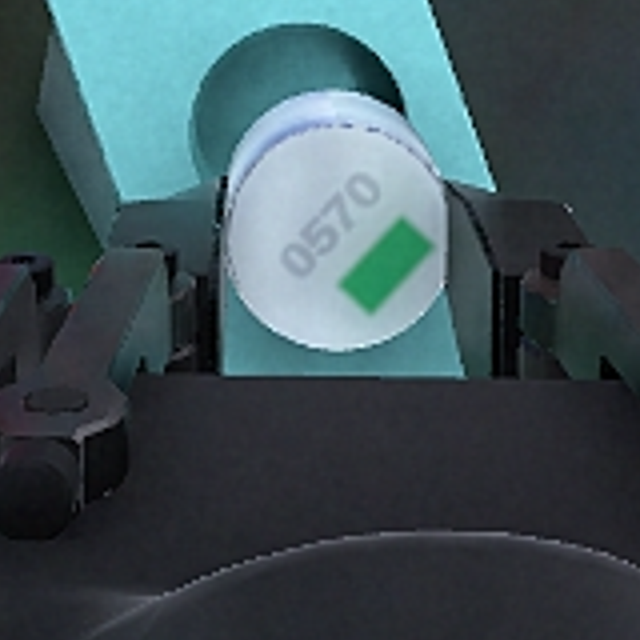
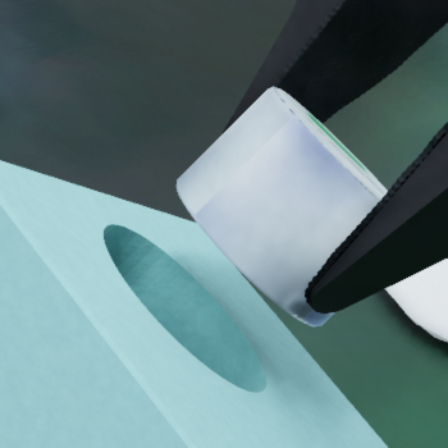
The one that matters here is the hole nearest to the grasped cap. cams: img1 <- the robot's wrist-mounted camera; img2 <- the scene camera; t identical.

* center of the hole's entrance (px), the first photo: [299, 132]
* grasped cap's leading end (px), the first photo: [331, 196]
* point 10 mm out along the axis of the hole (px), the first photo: [299, 146]
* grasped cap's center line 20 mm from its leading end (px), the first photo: [337, 233]
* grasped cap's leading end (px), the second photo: [248, 253]
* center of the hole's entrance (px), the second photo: [186, 306]
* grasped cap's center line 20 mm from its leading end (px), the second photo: [339, 163]
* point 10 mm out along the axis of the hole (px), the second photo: [232, 262]
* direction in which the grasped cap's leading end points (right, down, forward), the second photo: [-0.69, 0.69, 0.22]
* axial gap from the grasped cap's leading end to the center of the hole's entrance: 11.0 mm
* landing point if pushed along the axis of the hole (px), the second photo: [199, 300]
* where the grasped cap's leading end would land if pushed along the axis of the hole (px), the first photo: [330, 179]
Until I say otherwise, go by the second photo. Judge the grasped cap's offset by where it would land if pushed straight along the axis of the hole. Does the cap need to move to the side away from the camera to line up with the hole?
No
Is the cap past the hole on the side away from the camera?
Yes
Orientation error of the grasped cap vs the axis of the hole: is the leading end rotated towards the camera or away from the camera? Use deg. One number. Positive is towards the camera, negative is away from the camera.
1
